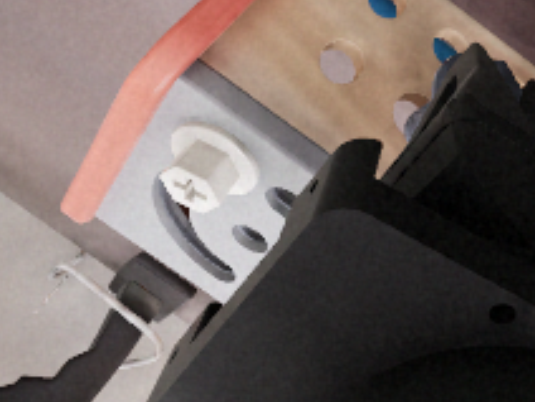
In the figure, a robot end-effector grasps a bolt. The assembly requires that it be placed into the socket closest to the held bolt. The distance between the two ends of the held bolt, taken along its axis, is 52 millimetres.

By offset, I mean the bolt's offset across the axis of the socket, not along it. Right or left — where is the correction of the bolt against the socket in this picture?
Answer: Left
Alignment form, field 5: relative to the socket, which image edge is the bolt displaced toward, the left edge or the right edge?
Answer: Right edge
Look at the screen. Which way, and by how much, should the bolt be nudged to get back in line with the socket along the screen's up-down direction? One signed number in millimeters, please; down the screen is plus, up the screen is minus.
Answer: -6 mm
